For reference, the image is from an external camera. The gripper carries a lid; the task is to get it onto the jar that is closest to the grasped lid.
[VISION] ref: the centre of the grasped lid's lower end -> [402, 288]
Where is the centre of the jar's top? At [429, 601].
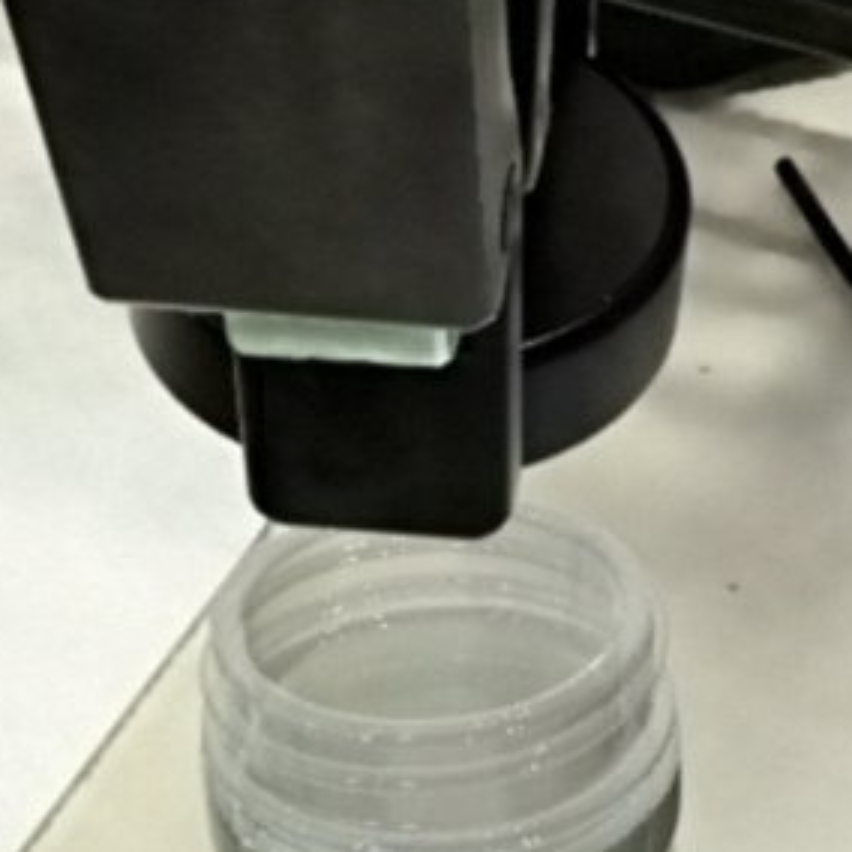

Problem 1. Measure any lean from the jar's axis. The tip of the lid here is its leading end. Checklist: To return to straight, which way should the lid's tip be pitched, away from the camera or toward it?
The tip should be pitched 15° toward the camera.
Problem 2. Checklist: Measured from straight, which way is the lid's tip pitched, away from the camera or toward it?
The tip is pitched 15° away from the camera.
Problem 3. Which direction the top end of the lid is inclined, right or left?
It is inclined to the right.
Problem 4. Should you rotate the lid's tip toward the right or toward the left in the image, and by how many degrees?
Toward the right, 5°
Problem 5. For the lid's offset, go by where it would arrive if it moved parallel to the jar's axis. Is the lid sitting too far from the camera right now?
Yes
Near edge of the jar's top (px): [438, 734]
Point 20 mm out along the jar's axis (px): [415, 420]
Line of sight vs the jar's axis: 56 deg
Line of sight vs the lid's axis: 48 deg
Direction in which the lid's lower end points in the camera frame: [-0.02, 0.64, 0.77]
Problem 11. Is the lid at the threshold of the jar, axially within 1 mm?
No
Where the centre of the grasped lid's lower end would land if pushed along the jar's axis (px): [423, 580]
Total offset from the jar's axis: 3.7 mm
